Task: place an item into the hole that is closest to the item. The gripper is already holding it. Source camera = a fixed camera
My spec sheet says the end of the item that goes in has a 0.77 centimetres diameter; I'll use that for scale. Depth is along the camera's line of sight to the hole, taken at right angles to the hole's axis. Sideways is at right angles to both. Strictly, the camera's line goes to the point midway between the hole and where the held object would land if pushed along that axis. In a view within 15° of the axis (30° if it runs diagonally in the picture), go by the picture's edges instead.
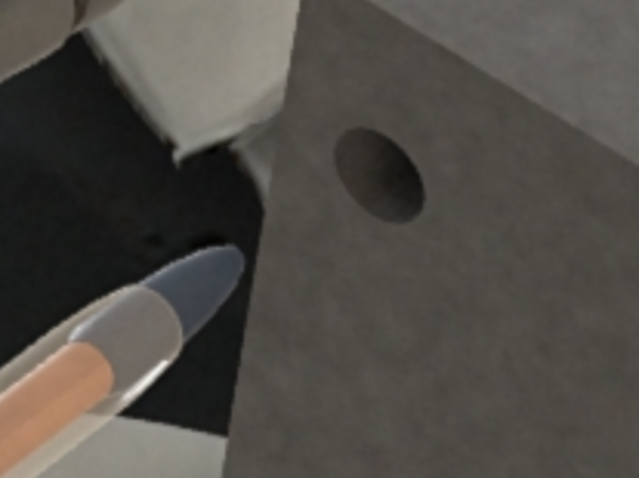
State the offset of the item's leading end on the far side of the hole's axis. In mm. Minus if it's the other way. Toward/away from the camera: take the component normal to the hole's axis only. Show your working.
Leading end at (238, 254), hole at (379, 175)
Gap along the axis ≈ 17.2 mm
Pushed straight in, it lands at (375, 137)
Its miss has a component of 22.1 px to the near side
Scale that way ≈ 8.15 px/mm
Offset = 22.1 / 8.15 = 2.7 mm
So: -2.7
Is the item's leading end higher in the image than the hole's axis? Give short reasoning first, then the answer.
Leading end at (238, 254), hole at (379, 175)
Gap along the axis ≈ 17.2 mm
Pushed straight in, it lands at (375, 137)
Its miss has a component of 32.1 px toward the top of the picture
Scale that way ≈ 13.16 px/mm
Offset = 32.1 / 13.16 = 2.4 mm
So: yes
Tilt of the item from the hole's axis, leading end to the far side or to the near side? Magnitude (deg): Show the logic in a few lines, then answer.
If it were straight, the item would be seen about 53° from end-on
It's seen about 49° from end-on
Its tail end leans 53 - 49 = 4° to the near side, so its leading end points to the far side
So: 4° to the far side
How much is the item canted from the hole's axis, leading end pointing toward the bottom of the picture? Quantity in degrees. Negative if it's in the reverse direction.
2
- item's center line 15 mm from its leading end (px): (117, 347)
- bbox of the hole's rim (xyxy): [333, 127, 425, 224]
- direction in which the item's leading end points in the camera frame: [0.62, -0.44, 0.65]
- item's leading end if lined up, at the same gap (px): (242, 293)
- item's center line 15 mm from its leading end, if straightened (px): (115, 359)
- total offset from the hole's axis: 3.6 mm
